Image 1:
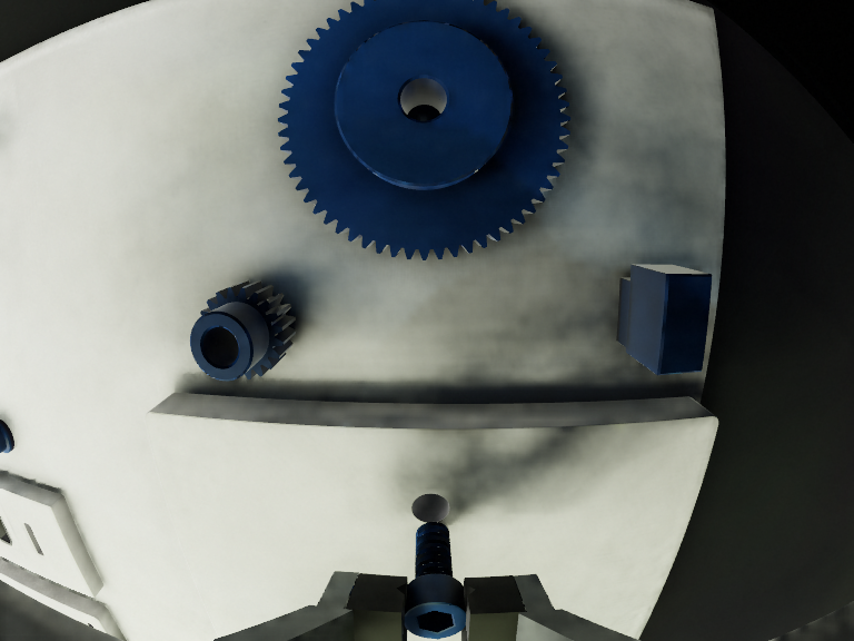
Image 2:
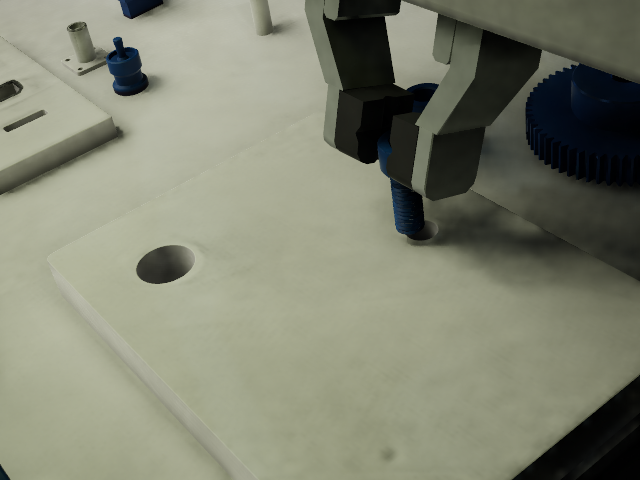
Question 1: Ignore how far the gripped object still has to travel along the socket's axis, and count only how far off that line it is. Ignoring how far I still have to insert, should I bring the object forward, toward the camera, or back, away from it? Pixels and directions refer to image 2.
I should bring it back.
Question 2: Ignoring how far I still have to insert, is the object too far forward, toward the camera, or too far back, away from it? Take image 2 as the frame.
It's too far forward.
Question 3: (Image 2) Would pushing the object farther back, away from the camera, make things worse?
No
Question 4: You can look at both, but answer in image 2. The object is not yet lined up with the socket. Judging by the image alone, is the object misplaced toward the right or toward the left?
Toward the left
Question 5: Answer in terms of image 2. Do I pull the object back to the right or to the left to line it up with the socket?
right
